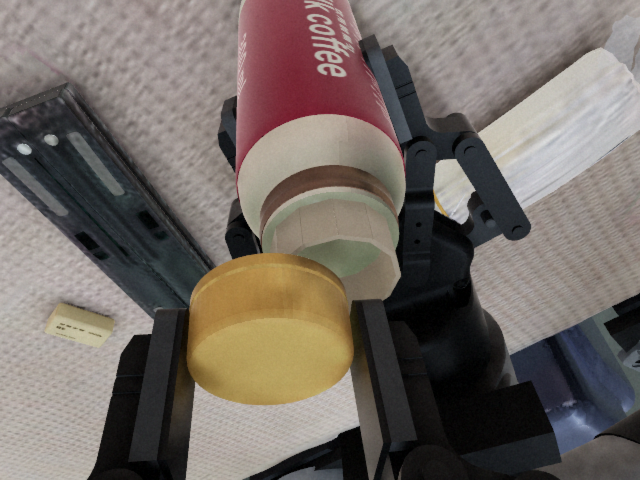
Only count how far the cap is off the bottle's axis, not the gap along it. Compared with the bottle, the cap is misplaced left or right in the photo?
Left
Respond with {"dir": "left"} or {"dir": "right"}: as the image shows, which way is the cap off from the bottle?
{"dir": "left"}
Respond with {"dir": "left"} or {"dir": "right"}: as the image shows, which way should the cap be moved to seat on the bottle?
{"dir": "right"}
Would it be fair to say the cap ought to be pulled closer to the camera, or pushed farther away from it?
pulled
